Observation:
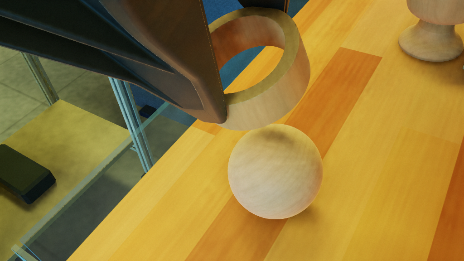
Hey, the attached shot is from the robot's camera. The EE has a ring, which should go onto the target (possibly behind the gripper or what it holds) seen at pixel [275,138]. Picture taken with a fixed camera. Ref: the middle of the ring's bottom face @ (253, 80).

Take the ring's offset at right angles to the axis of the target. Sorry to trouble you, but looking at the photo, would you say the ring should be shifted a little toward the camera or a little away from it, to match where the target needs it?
toward
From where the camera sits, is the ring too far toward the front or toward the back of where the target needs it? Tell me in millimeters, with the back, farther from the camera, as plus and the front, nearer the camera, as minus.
+4 mm
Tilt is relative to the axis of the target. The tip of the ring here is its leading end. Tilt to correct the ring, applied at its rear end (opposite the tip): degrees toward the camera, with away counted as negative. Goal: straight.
-13°
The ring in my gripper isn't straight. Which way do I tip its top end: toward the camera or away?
Away from the camera.
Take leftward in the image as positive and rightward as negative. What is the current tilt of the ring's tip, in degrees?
-17°
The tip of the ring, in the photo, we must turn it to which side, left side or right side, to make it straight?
left
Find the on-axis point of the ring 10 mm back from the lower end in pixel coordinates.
(243, 63)
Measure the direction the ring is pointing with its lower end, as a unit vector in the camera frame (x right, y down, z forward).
[0.38, 0.49, 0.78]
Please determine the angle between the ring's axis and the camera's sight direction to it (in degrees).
43
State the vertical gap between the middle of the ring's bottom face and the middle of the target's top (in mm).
26
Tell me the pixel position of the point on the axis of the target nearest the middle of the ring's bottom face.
(275, 87)
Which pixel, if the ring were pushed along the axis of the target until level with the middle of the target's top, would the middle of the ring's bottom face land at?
(255, 131)
